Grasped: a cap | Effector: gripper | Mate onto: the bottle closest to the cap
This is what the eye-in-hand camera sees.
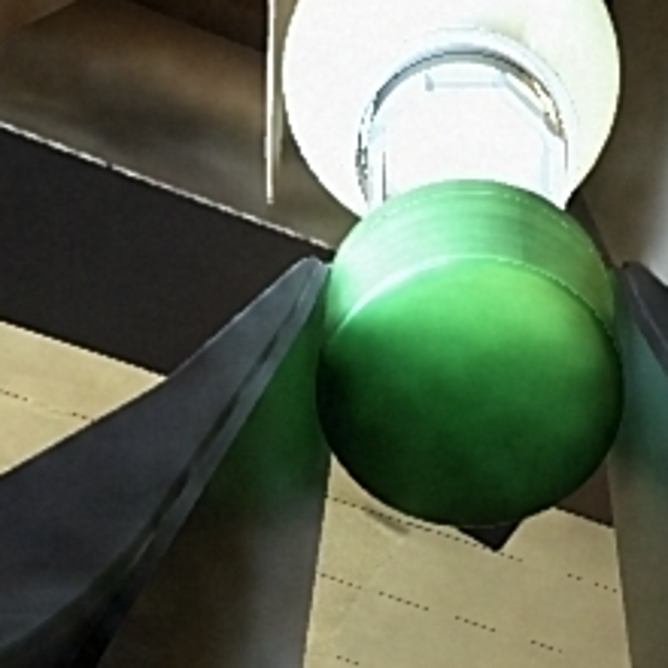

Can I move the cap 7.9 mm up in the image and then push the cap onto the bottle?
No. Swing the cap's tail end 7 deg up in the image, pivoting on its leading end. Then make that move, and push it straight on.
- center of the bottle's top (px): x=465, y=186
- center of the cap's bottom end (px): x=467, y=310
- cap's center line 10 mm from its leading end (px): x=469, y=362
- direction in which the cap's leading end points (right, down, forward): [0.02, -0.39, 0.92]
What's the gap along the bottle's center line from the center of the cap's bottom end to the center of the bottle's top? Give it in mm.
Can't tell exactly when looking along the axis: roughly 7 to 22 mm. A look from the side would settle it.
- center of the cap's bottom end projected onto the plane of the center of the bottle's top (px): x=463, y=264
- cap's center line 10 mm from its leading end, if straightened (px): x=471, y=348
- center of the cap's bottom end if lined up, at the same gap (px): x=470, y=225
